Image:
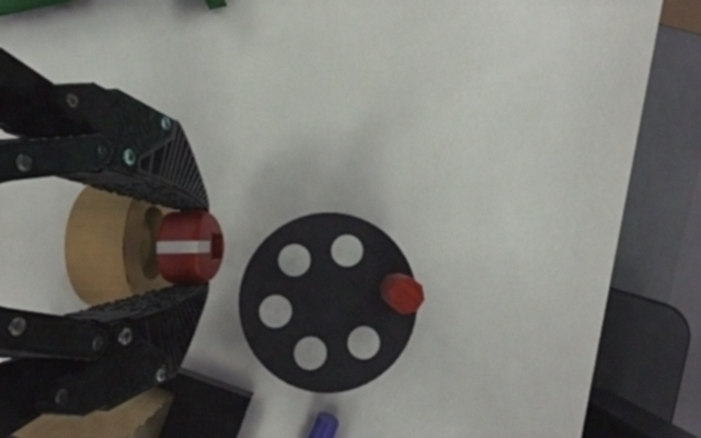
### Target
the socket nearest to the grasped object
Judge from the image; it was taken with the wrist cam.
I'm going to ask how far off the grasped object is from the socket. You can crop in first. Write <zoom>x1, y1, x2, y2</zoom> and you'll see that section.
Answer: <zoom>10, 150, 230, 370</zoom>
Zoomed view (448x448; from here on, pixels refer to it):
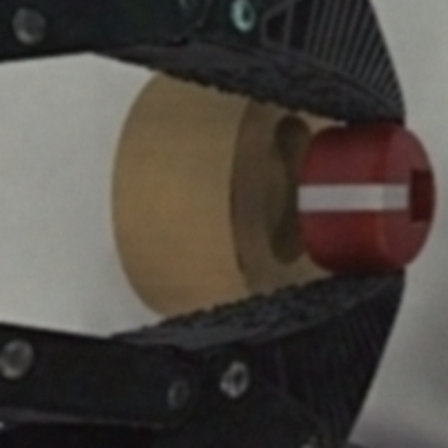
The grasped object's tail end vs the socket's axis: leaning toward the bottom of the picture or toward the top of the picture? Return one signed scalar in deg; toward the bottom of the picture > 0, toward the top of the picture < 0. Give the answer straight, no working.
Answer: -1.1
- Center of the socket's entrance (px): (296, 189)
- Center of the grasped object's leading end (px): (331, 198)
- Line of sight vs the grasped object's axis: 63.2 degrees
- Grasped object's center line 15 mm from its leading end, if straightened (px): (399, 198)
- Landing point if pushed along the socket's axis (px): (249, 197)
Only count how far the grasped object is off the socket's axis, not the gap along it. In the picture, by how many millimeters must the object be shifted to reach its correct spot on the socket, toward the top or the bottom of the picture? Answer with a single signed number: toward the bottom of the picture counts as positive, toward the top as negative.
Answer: -2.1 mm
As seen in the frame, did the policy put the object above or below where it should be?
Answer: Below
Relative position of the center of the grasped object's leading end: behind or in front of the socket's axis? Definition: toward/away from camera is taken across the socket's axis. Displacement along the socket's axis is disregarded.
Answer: In front
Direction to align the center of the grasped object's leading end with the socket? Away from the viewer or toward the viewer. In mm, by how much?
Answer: Away, 24.9 mm
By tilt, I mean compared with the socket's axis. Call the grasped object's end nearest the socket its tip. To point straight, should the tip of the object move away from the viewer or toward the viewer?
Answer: toward
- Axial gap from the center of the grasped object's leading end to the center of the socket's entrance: 18.2 mm
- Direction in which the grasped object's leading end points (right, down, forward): [-1.00, 0.02, 0.06]
